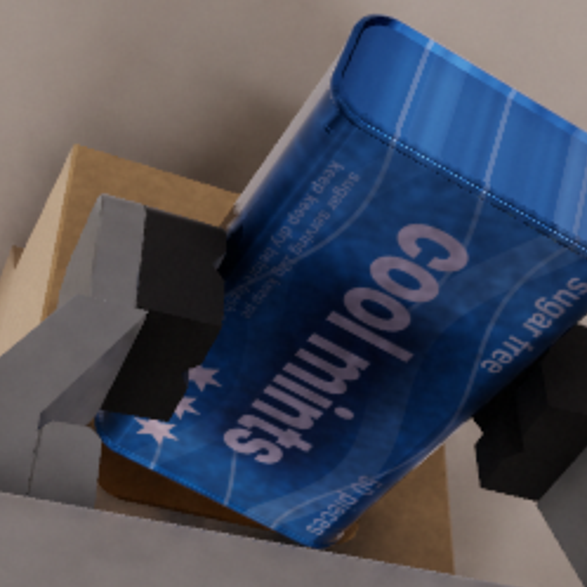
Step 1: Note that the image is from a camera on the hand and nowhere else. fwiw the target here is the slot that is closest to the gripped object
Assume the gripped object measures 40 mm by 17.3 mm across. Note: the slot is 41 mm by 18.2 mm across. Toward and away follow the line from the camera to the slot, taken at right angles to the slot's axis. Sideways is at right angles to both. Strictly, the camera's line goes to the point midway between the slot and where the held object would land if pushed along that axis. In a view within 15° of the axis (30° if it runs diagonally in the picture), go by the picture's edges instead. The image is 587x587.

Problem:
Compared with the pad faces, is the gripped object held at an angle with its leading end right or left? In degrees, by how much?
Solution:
Left, 2°
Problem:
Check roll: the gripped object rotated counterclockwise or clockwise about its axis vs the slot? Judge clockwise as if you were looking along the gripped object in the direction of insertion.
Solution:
Clockwise
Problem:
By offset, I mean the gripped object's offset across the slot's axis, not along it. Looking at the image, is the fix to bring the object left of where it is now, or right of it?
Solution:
The fix is to bring it right.
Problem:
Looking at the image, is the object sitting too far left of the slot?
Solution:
Yes
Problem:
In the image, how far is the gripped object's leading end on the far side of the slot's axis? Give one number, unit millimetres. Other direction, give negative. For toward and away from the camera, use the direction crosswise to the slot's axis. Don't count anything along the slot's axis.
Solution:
+0.2
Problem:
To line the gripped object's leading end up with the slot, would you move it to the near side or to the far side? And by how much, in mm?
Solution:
Near side, 0.2 mm
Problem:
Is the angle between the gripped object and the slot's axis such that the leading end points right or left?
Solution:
Left
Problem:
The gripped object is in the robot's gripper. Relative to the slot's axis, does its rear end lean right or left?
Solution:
Right
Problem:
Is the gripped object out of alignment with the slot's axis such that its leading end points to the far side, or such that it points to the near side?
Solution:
Far side
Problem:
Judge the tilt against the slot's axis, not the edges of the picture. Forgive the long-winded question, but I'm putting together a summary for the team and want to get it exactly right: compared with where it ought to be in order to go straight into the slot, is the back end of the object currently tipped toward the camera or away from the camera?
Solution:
Toward
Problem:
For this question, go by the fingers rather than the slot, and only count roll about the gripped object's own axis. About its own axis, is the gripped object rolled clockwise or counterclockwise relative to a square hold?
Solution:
Clockwise
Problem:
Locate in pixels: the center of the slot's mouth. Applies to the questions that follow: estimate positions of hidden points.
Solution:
(232, 467)
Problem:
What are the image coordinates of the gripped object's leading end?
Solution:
(229, 451)
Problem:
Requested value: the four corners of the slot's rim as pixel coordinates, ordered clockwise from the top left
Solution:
(103, 384), (357, 445), (360, 550), (88, 493)
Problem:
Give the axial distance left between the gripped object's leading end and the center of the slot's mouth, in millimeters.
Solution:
2.3 mm
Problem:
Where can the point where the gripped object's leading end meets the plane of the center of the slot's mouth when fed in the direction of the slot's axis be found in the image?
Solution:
(223, 460)
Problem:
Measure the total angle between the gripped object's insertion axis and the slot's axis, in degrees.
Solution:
7°
